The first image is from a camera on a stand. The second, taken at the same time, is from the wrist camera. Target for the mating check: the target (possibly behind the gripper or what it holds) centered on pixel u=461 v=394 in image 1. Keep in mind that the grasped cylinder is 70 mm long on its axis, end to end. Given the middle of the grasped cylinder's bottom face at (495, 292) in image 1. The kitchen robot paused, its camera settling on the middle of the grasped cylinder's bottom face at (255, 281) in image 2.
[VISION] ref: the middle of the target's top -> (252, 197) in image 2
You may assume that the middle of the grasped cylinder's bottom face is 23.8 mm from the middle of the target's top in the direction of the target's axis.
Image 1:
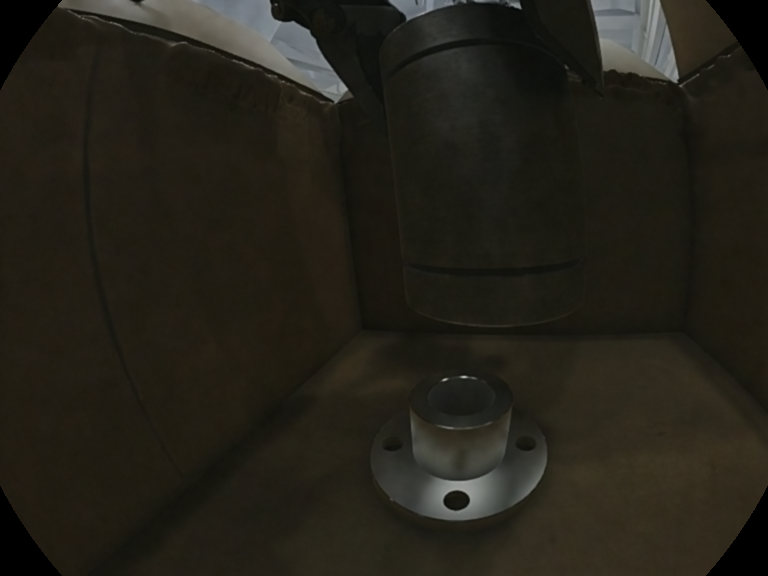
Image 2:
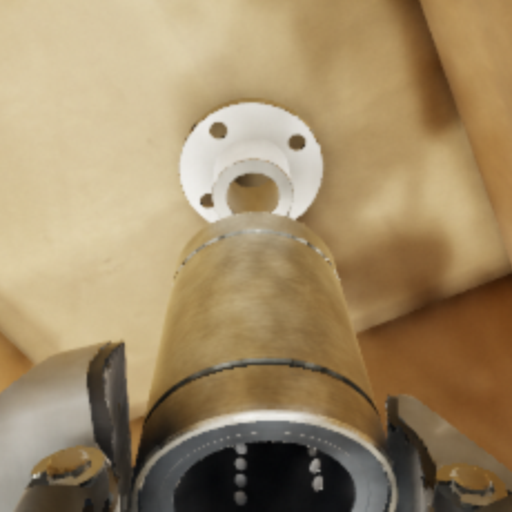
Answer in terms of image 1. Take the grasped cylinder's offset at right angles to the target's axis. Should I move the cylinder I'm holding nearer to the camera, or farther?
I should move it nearer.

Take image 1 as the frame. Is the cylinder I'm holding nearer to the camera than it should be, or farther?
It's farther than it should be.

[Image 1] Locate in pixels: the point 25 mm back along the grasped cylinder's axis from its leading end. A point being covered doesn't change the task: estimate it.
(491, 203)

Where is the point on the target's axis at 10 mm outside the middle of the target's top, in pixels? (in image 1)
(461, 362)

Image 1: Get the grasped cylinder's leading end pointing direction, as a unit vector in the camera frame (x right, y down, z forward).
[0.11, 0.96, 0.25]

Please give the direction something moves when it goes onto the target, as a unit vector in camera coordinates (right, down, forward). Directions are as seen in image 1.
[0.10, 0.97, 0.24]

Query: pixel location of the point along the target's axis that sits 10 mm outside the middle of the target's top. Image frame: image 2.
(253, 211)

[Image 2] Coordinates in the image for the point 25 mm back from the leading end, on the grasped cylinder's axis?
(257, 337)

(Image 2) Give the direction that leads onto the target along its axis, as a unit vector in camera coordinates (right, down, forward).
[-0.04, -0.45, 0.89]

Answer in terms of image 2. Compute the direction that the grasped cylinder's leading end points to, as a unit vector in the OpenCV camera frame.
[-0.03, -0.45, 0.89]

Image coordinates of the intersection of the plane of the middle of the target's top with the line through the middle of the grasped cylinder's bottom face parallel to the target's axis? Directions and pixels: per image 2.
(253, 240)

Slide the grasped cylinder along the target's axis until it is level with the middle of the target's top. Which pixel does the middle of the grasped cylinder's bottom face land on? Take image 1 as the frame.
(493, 366)
